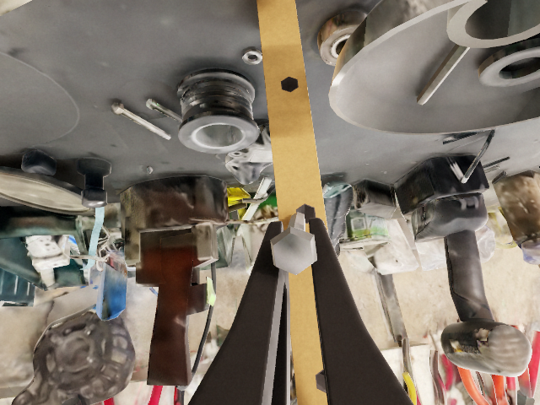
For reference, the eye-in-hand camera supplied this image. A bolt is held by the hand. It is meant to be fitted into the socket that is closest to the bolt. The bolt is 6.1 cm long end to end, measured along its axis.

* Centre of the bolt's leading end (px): (298, 218)
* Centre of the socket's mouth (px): (305, 213)
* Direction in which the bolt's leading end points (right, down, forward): [0.10, -0.07, 0.99]
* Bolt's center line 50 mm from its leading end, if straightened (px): (294, 167)
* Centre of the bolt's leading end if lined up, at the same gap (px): (305, 212)
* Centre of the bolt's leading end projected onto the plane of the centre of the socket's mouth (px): (298, 219)
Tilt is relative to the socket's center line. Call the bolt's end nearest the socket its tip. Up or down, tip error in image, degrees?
Up 20°
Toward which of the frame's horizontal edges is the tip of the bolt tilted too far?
Toward the top edge
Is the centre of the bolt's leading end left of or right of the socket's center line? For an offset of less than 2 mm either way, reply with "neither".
Left
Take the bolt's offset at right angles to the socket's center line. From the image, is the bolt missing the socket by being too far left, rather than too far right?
Yes
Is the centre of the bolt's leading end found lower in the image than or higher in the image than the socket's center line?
Lower
